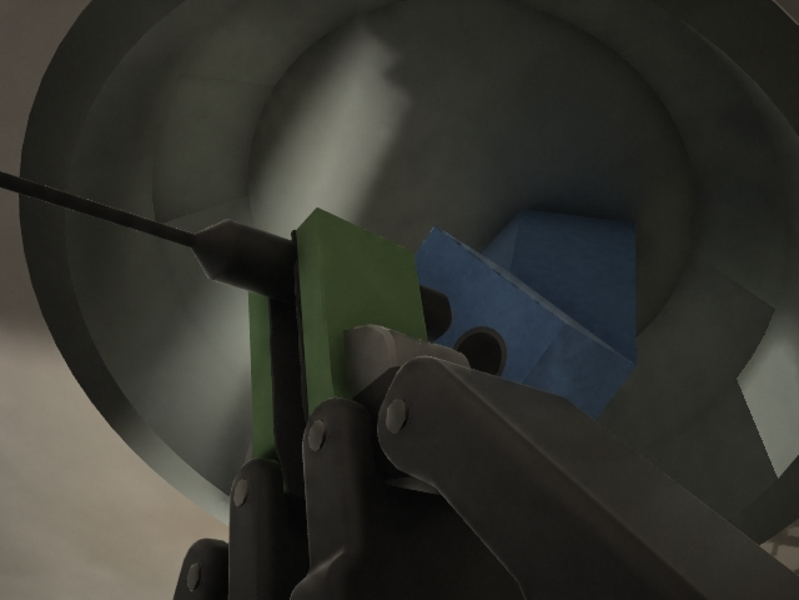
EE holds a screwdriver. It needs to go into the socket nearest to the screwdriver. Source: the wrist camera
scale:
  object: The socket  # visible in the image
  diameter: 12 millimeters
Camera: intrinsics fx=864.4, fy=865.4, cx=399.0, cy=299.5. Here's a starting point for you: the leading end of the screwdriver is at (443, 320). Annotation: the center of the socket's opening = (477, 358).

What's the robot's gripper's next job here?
Swing the screwdriver's rear end 7° toward the top of the picture and 15° toward the viewer, pivoting on its leading end. Move the screwdriver 4.2 mm toward the bottom of the picture. Then guide it straight in.
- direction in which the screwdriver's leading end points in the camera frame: [0.80, 0.26, 0.55]
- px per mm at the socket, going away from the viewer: 3.8
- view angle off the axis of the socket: 36°
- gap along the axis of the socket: 16.3 mm
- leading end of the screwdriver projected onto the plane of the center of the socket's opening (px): (485, 341)
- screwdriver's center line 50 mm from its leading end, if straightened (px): (268, 234)
